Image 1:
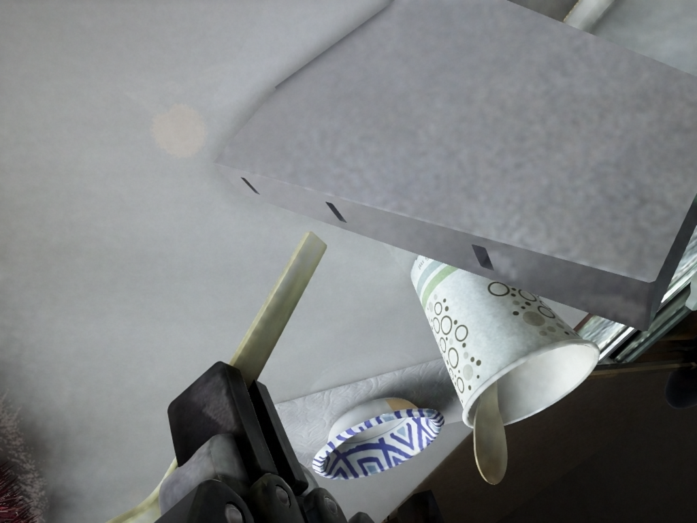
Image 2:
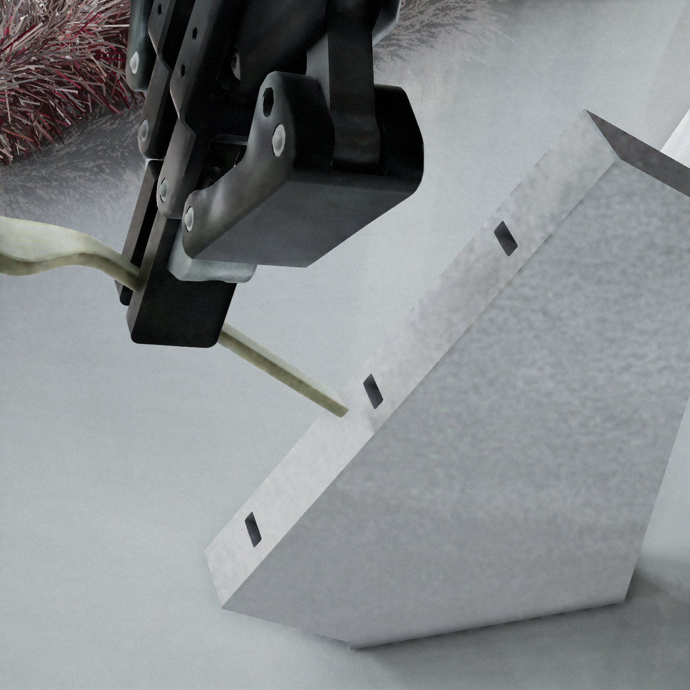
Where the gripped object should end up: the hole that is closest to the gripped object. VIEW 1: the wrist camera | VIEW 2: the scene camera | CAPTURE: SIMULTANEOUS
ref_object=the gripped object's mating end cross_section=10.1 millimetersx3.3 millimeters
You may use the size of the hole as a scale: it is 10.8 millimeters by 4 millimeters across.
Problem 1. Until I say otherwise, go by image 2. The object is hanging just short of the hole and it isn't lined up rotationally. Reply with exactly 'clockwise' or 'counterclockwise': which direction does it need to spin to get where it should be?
clockwise

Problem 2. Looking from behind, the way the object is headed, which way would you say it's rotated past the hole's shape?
Counterclockwise.

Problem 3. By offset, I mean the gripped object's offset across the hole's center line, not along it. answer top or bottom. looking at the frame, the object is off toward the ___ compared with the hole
bottom

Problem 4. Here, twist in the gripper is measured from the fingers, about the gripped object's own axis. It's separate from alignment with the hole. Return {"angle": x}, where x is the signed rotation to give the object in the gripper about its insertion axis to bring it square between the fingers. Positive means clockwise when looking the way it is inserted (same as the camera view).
{"angle": 12}

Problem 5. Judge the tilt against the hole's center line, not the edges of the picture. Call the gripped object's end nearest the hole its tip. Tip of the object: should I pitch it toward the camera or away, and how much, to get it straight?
Toward, 5°

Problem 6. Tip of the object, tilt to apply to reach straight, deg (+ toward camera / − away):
5°

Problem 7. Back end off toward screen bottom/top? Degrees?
Toward screen top, 9°

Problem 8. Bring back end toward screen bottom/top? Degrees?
Toward screen bottom, 9°
